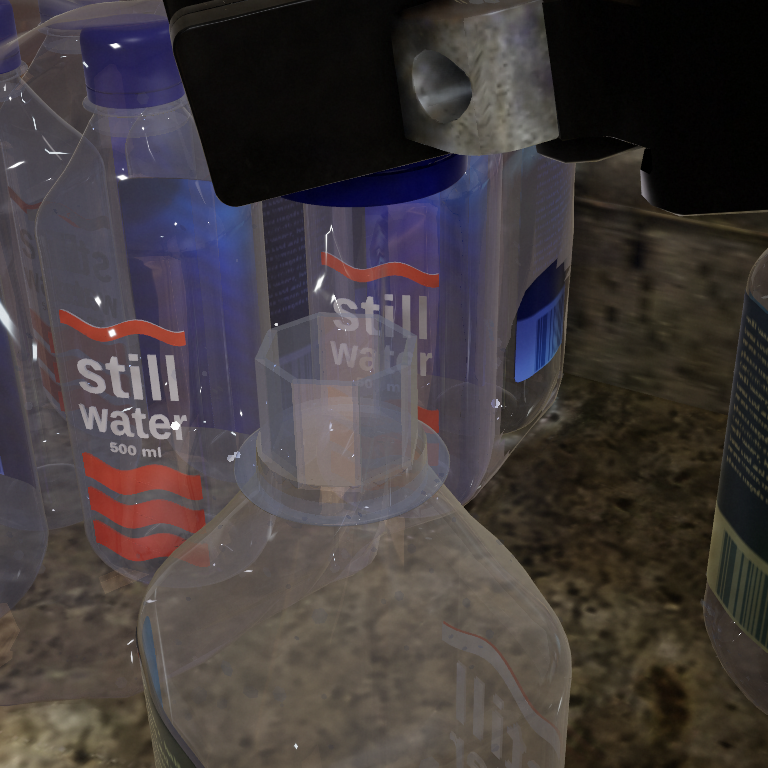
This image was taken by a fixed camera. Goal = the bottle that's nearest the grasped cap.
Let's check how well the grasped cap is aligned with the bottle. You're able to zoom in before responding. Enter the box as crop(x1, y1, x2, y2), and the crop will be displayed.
crop(150, 50, 510, 410)
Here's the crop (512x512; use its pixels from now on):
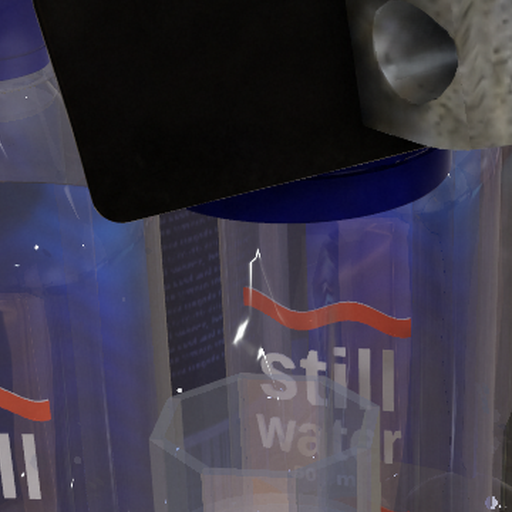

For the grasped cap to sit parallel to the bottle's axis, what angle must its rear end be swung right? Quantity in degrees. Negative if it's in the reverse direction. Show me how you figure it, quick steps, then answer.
Bottom at [295, 166]
10 mm back along its center line: [292, 61]
If it were straight, that would be at [292, 61]
The difference has a component of 0.3 px right
At about 10.98 px/mm, that's 0.3 / 10.98 = 0.0 mm
Its rear end leans asin(0.0 / 10) = 0° that way
Final answer: 0

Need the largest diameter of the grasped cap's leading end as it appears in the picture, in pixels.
311 px

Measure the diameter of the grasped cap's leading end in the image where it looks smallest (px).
108 px

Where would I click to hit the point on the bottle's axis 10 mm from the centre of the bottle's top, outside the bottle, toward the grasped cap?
[262, 332]

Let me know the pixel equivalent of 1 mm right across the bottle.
9.9

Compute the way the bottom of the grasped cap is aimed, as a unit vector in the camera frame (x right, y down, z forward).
[0.02, 0.87, 0.50]

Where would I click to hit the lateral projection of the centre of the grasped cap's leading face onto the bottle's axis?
[255, 168]

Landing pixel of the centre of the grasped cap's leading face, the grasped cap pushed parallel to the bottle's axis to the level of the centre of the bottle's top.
[303, 419]
